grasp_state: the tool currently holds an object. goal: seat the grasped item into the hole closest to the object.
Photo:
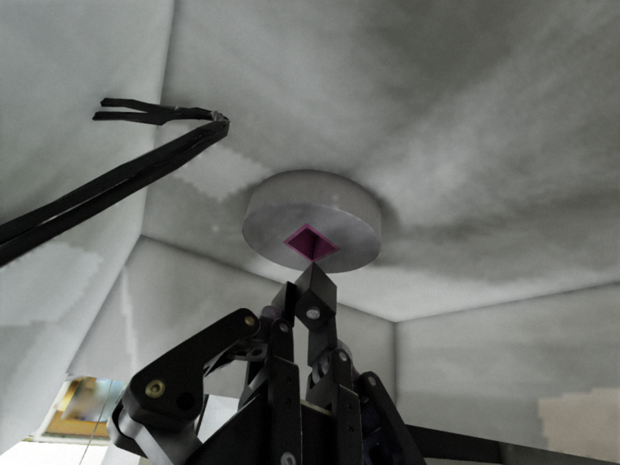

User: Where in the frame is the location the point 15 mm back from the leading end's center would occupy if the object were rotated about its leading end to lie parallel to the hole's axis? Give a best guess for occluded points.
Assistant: (311, 305)

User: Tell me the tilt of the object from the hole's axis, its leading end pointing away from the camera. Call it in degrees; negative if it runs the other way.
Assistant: 26

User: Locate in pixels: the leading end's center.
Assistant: (314, 283)

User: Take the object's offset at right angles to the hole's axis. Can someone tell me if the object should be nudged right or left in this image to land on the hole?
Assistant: It should be nudged left.

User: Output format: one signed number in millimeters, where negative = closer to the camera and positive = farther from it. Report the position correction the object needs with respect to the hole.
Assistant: -25.0

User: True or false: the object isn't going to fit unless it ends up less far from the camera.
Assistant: True

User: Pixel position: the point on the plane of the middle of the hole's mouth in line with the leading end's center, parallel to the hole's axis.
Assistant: (317, 263)

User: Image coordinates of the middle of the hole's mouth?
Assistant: (310, 245)

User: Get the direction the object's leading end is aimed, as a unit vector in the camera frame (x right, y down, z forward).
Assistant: [0.10, -0.53, 0.84]

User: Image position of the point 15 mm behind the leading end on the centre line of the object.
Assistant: (312, 300)
